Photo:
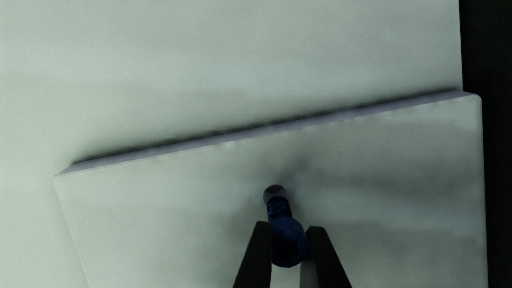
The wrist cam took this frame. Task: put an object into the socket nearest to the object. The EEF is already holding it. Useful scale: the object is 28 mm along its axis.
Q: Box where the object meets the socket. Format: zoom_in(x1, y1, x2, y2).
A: zoom_in(230, 160, 330, 260)
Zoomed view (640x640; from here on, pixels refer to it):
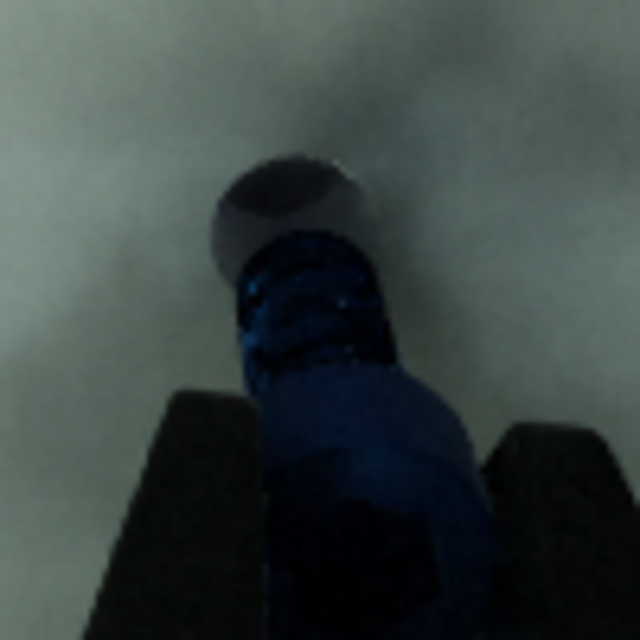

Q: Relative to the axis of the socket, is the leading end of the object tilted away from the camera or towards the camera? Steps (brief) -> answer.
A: If it were straight, the object would be seen about 24° from end-on
It's seen about 26° from end-on
Its back end leans 26 - 24 = 2° away from the camera, so its leading end points towards the camera
Answer: Towards

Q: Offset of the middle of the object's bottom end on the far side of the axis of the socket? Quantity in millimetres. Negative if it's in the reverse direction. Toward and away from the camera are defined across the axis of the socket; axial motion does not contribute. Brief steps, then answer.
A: Leading end at (306, 292), socket at (294, 234)
Gap along the axis ≈ 0.2 mm
Pushed straight in, it lands at (306, 290)
Its miss has a component of 57.1 px away from the camera
Scale that way ≈ 16.64 px/mm
Offset = 57.1 / 16.64 = 3.4 mm
Answer: 3.4

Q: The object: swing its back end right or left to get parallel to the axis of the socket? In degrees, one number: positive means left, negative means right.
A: -1
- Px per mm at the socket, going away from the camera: 16.7
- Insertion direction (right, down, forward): [-0.04, -0.24, 0.97]
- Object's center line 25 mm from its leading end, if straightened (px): (357, 514)
